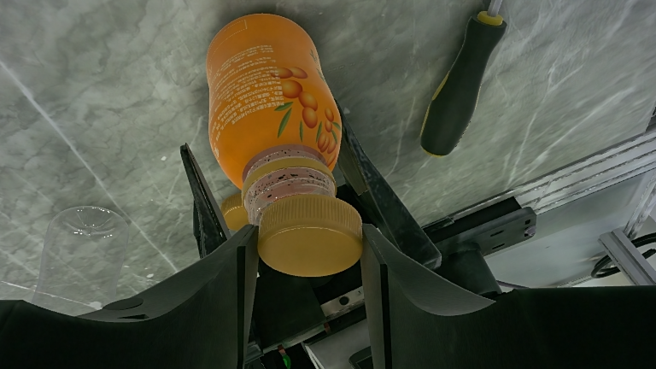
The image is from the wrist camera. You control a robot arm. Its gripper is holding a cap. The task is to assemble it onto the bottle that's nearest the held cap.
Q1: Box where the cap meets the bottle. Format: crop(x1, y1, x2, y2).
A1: crop(220, 100, 450, 330)
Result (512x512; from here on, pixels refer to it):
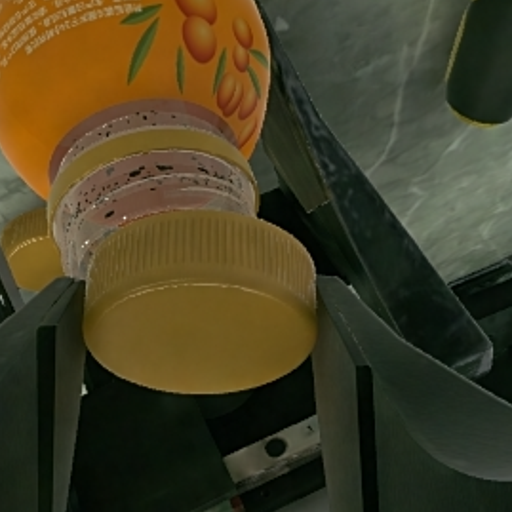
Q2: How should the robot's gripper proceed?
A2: Tilt the cap's back end 12° to the right and 2° further from the camera, pivoting on its leading end. Shift the cap 5.7 mm to the left and 0.7 mm further from the camera. Then slide it straight on.
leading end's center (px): (201, 279)
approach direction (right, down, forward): [-0.22, -0.76, 0.61]
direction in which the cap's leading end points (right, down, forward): [-0.02, -0.76, 0.65]
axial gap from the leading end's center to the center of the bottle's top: 5.5 mm
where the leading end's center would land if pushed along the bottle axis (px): (196, 255)
